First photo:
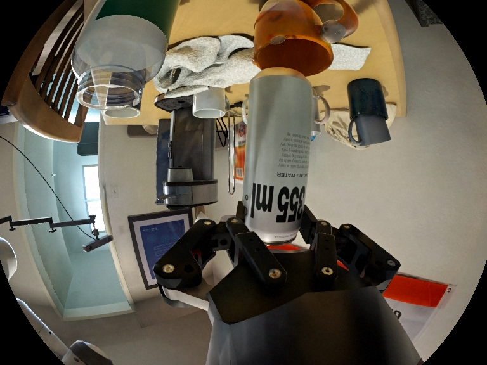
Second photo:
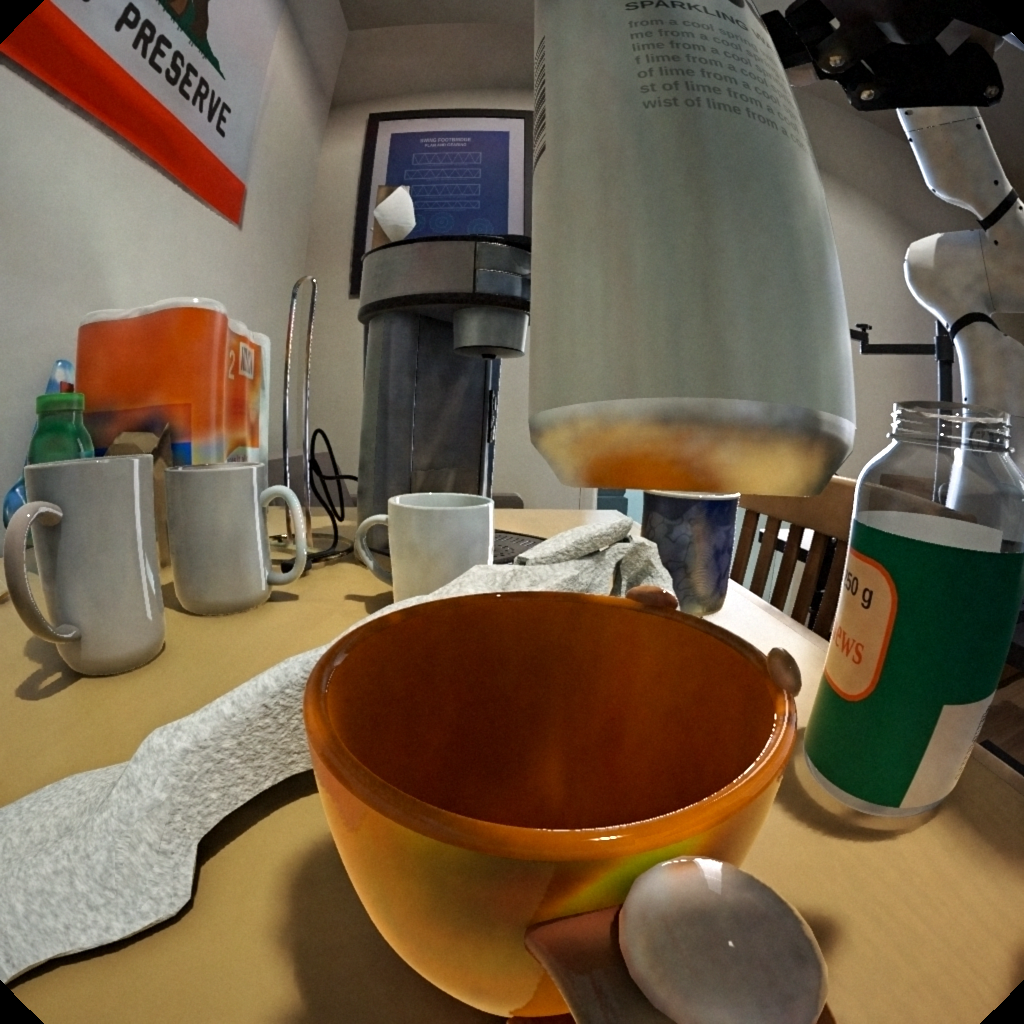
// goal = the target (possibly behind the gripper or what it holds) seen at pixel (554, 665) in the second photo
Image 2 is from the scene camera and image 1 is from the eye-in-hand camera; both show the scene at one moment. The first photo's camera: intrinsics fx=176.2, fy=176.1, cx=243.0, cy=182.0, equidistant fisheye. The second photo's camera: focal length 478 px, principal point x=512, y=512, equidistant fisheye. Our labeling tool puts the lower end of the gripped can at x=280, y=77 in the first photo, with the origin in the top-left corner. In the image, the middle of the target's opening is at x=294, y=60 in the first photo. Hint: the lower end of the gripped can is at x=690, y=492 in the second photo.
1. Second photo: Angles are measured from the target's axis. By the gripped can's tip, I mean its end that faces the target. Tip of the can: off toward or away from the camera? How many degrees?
Toward, 5.9°
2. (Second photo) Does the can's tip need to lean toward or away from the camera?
It needs to lean away from the camera.
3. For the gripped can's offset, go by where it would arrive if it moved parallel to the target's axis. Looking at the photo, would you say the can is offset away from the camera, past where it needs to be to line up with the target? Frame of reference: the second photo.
Yes
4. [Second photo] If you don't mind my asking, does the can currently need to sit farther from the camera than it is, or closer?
closer
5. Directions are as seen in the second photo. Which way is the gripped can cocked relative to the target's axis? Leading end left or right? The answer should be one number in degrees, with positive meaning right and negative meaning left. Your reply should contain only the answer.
1.1
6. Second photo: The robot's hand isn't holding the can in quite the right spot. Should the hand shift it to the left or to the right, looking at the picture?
It should shift it to the left.
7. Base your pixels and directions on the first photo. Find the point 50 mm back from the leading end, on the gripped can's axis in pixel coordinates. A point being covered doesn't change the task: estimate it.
x=279, y=128
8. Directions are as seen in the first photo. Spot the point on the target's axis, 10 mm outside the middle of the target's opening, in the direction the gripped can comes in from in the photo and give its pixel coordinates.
x=295, y=68
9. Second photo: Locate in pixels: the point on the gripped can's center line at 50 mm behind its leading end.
x=682, y=234
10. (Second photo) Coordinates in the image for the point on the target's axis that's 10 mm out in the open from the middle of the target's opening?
x=557, y=613
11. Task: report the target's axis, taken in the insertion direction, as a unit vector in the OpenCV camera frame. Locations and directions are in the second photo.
[-0.02, 0.99, 0.16]
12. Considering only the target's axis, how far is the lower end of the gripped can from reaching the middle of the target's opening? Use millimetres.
30.9 mm
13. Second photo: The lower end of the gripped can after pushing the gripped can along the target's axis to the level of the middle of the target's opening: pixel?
x=672, y=653
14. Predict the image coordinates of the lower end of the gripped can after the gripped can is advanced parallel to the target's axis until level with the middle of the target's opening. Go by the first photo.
x=278, y=52
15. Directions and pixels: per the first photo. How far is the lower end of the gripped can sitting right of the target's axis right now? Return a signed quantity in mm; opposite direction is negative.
-15.1
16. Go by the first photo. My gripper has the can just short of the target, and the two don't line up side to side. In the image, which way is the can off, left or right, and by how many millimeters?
Left, 15.1 mm
